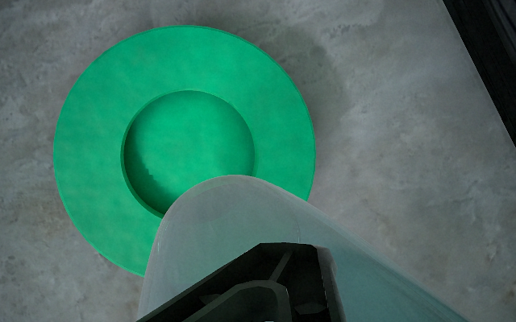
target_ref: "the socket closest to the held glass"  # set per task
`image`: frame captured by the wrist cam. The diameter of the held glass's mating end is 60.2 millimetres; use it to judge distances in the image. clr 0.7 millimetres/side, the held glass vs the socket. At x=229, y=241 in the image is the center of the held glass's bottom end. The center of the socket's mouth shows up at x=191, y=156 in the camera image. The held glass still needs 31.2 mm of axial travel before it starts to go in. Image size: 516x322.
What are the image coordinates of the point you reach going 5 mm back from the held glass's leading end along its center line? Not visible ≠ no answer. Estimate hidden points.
x=231, y=247
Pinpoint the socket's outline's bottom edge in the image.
x=192, y=224
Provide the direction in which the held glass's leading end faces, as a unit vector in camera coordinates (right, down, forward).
[-0.26, -0.29, 0.92]
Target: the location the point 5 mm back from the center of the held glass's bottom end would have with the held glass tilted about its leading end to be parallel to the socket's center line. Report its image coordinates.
x=230, y=244
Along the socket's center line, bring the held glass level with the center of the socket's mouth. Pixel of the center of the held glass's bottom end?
x=221, y=224
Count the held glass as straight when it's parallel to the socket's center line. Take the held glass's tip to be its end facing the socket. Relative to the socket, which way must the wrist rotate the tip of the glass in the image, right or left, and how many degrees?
Right, 5 degrees
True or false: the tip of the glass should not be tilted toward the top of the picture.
True
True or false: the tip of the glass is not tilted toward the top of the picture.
False
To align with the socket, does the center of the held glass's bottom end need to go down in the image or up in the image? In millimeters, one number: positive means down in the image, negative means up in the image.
-31.5
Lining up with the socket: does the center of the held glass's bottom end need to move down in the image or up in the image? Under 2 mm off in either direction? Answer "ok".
up
